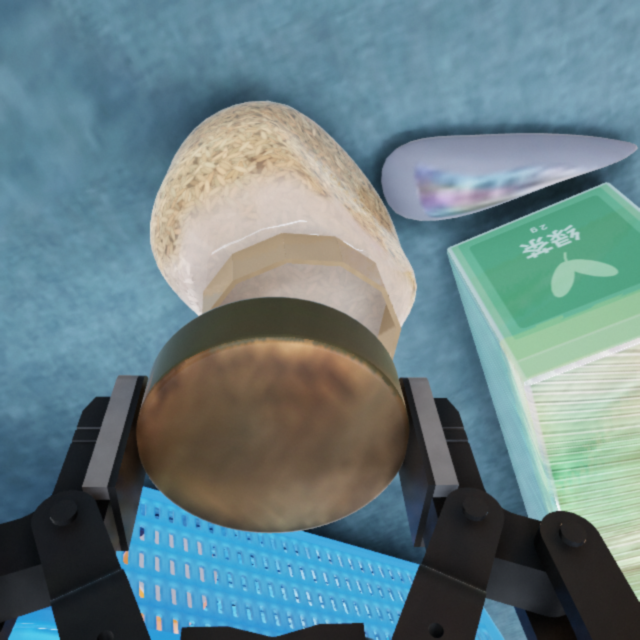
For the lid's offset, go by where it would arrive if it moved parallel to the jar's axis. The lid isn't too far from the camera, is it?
Yes, it is.

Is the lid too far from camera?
Yes

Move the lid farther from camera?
No

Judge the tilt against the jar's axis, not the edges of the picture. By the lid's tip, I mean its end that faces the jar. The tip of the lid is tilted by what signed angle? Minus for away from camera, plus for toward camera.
-3°

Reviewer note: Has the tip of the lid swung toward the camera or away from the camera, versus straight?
The tip has swung 3° away from the camera.

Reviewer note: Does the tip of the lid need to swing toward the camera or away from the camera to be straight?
The tip needs to swing 3° toward the camera.

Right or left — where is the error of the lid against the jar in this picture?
Left

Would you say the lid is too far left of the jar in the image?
Yes

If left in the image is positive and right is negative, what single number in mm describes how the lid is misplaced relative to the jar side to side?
+9 mm

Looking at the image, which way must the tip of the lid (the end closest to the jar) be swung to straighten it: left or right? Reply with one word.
left

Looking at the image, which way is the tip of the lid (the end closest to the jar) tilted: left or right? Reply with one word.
right

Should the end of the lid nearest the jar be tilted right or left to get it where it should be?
left
